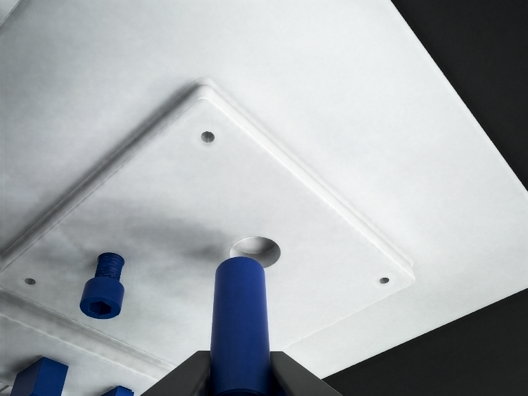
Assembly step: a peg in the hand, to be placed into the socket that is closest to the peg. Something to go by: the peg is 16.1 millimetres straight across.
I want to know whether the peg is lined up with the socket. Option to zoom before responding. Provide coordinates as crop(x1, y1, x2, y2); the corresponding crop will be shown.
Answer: crop(80, 86, 390, 396)
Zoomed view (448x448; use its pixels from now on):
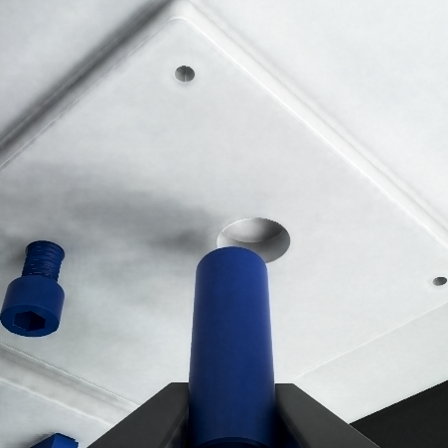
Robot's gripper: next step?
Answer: Swing the peg's back end 11° farther from the camera, pivoting on its leading end. Shift the peg 5.2 mm right and 2.9 mm farther from the camera. Then guide it straight in.
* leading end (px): (231, 273)
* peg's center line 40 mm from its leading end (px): (231, 424)
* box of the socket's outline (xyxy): [217, 218, 289, 265]
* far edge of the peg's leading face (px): (232, 299)
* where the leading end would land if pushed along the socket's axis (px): (231, 235)
